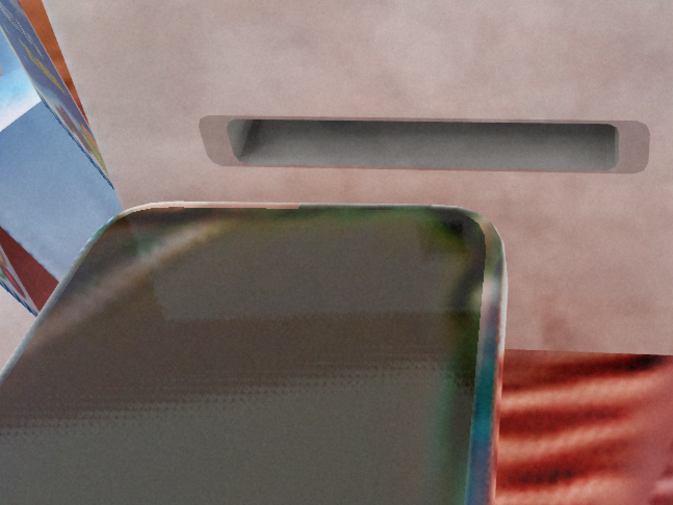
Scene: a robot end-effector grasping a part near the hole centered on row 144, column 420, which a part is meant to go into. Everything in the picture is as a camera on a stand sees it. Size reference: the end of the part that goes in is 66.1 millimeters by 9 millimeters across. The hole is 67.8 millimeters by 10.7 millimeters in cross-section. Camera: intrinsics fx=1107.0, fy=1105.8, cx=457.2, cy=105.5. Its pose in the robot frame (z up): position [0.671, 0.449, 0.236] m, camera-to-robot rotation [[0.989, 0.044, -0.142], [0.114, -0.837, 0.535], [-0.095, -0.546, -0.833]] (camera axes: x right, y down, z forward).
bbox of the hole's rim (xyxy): [223, 118, 620, 170]
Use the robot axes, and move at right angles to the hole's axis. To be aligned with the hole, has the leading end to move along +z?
no
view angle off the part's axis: 46°
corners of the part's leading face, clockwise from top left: (137, 196), (477, 199), (482, 241), (151, 235)
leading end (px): (307, 218)
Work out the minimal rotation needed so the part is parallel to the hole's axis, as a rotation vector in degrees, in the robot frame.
[4, 1, 2]
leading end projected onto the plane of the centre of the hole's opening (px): (333, 125)
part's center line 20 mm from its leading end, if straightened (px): (279, 320)
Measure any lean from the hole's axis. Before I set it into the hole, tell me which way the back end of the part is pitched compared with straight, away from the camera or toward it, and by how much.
Toward the camera by 3°
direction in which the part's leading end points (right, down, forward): [0.13, -0.60, 0.79]
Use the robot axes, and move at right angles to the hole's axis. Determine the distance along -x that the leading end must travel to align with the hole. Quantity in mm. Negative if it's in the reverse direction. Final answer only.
-15
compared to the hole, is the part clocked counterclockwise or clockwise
counterclockwise
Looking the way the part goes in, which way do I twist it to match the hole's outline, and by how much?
Clockwise, 3°
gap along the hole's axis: 22 mm
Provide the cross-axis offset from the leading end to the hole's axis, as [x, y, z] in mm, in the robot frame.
[14.7, -0.6, -4.1]
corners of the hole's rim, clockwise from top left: (223, 118), (620, 124), (618, 170), (236, 163)
